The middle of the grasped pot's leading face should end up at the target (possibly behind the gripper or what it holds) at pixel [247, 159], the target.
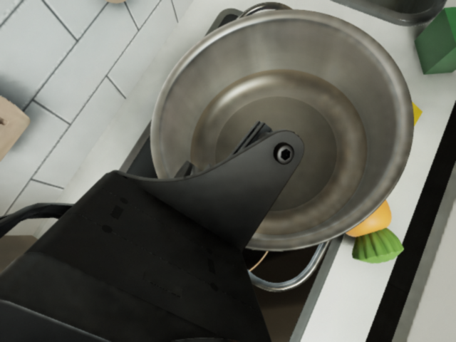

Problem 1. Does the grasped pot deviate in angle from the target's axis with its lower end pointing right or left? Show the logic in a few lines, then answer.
Lower end at (272, 150)
50 mm back along its center line: (267, 119)
If it were straight, that would be at (285, 117)
The difference has a component of 18.0 px left
At about 2.09 px/mm, that's 18.0 / 2.09 = 8.6 mm
Its rear end leans asin(8.6 / 50) = 10° that way, so its lower end points right
Answer: right
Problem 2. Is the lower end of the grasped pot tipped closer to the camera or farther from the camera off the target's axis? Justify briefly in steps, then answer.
Lower end at (272, 150)
50 mm back along its center line: (267, 119)
If it were straight, that would be at (285, 117)
The difference has a component of 4.5 px closer to the camera
At about 1.9 px/mm, that's 4.5 / 1.9 = 2.4 mm
Its rear end leans asin(2.4 / 50) = 3° that way, so its lower end points farther from the camera
Answer: farther
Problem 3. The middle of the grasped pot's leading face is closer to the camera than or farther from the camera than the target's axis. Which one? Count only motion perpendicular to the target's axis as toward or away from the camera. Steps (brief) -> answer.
Lower end at (272, 150), target at (247, 159)
Gap along the axis ≈ 48.1 mm
Pushed straight on, it lands at (265, 168)
Its miss has a component of 4.8 px closer to the camera
Scale that way ≈ 1.11 px/mm
Offset = 4.8 / 1.11 = 4.3 mm
Answer: closer
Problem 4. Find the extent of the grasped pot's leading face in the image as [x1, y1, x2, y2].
[205, 86, 350, 223]
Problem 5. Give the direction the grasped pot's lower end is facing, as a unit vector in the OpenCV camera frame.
[0.23, 0.23, 0.95]
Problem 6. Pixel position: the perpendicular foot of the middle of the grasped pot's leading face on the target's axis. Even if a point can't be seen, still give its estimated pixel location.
(249, 139)
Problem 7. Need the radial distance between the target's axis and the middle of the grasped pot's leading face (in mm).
17.5
